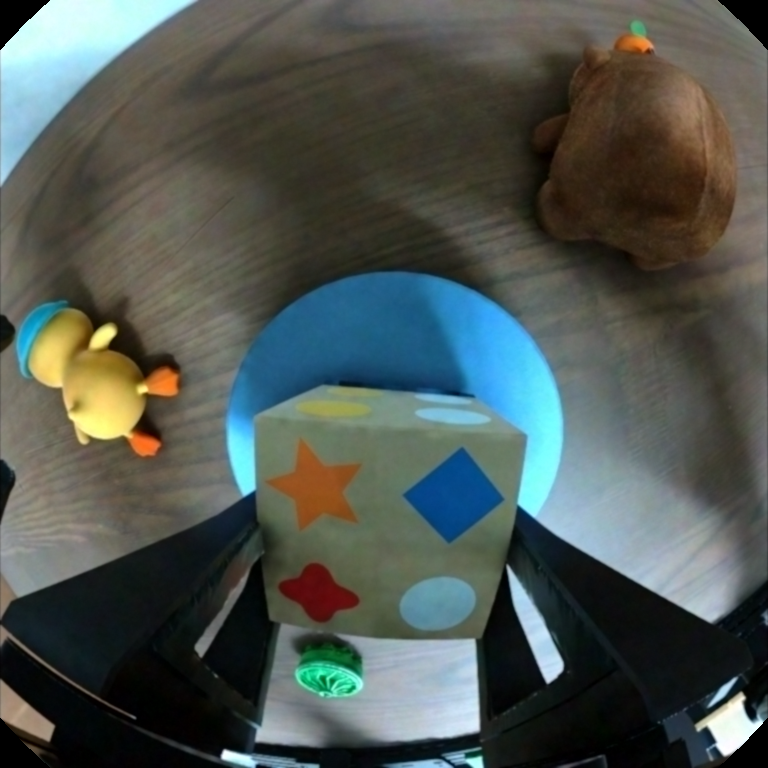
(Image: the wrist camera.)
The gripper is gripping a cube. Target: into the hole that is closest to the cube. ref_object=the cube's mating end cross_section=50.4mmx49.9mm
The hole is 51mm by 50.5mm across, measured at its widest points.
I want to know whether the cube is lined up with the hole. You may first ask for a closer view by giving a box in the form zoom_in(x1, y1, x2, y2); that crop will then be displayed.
zoom_in(130, 300, 500, 670)
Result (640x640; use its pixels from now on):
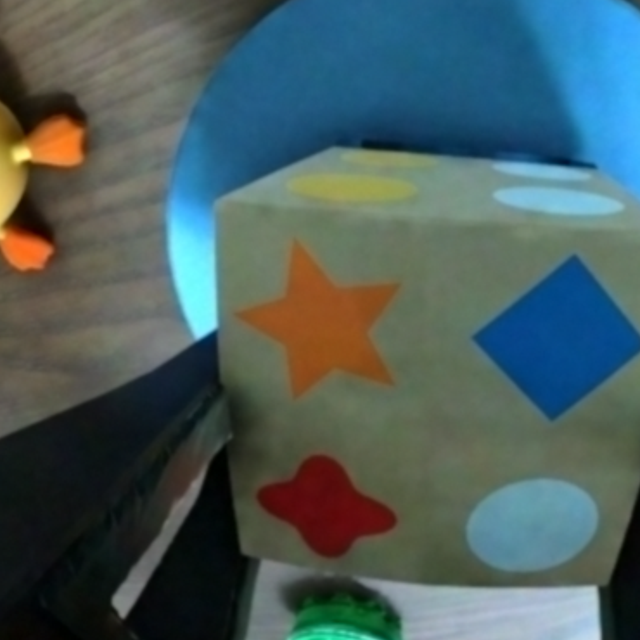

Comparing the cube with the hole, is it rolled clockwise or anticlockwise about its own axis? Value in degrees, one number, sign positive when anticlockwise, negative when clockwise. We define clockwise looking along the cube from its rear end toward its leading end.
1

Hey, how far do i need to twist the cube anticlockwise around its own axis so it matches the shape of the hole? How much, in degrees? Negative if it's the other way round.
-1

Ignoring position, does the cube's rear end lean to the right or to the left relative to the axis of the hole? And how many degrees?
0°

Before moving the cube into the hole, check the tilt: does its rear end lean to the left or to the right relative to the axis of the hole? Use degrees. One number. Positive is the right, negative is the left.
0

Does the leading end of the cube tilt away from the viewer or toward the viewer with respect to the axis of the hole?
away

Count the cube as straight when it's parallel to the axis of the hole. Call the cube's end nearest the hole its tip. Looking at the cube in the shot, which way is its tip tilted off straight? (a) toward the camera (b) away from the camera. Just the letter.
b
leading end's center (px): (452, 287)
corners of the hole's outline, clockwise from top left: (334, 133), (602, 162), (557, 390), (324, 364)
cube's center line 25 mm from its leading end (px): (447, 343)
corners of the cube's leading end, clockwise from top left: (331, 144), (598, 168), (562, 408), (322, 385)
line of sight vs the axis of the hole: 24°
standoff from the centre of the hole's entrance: 7.1 mm
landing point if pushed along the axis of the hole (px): (453, 271)
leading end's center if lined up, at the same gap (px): (453, 289)
